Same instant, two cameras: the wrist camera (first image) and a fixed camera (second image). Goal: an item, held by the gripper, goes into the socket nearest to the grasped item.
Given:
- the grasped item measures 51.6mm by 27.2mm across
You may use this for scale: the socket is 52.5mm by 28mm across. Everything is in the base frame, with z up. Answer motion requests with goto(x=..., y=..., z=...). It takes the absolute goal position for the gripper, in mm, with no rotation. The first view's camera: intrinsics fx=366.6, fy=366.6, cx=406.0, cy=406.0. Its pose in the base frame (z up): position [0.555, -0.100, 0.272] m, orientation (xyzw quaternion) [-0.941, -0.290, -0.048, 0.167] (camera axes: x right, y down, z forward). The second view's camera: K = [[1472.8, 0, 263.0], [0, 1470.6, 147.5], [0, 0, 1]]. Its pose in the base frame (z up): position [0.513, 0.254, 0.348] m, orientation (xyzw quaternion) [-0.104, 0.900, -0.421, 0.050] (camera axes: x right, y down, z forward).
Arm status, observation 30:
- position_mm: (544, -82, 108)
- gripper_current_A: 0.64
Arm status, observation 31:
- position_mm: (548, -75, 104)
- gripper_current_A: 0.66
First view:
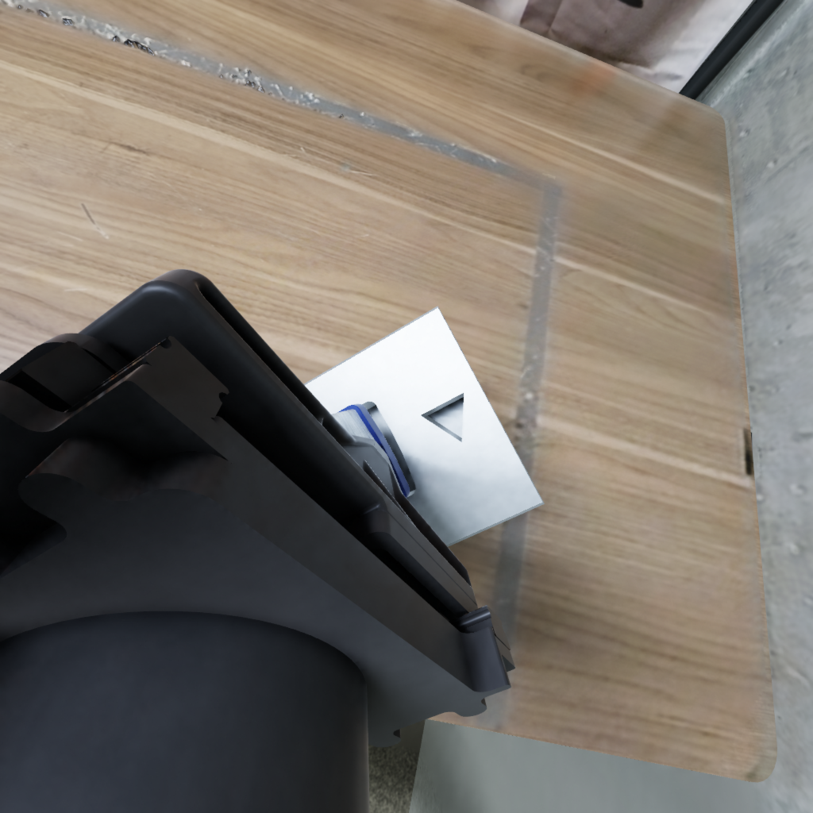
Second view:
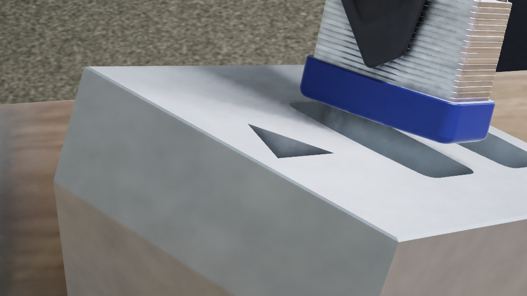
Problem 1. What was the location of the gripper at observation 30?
(544, -82, 108)
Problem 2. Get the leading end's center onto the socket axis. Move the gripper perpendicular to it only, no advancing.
goto(x=549, y=-74, z=105)
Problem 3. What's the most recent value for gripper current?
0.66 A
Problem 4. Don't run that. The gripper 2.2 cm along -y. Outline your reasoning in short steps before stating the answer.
Now at (548, -75, 104)
Move by (0, -22, 0)
x: 548 + 0 = 548
y: -75 - 22 = -97
z: 104 + 0 = 104
So: goto(x=548, y=-97, z=104)
